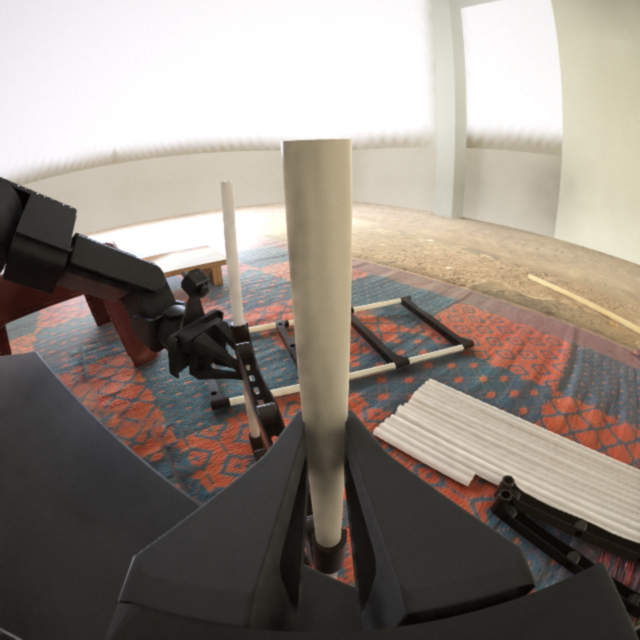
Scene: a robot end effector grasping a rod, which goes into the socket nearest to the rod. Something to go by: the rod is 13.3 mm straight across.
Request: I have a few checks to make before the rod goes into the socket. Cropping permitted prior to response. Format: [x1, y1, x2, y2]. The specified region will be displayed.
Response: [270, 470, 370, 570]
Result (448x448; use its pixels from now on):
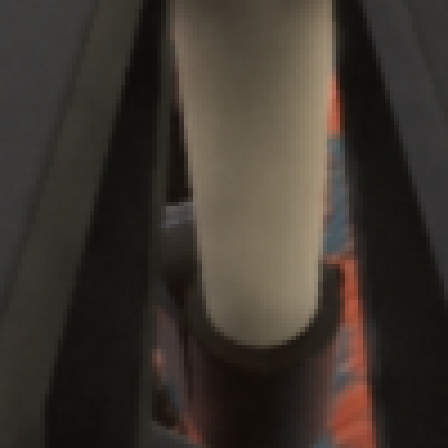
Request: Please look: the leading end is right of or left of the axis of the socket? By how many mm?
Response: Left, 0.4 mm
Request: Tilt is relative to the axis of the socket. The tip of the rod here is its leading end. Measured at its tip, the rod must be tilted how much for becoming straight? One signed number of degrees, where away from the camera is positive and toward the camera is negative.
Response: -7°
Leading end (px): (261, 297)
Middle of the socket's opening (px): (264, 304)
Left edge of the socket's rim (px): (207, 303)
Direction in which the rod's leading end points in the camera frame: [0.03, 0.85, 0.53]
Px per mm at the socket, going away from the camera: 6.9
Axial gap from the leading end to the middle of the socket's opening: 1.7 mm
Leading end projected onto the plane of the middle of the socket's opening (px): (261, 303)
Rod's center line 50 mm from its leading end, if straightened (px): (266, 67)
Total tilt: 7°
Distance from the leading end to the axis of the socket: 0.4 mm
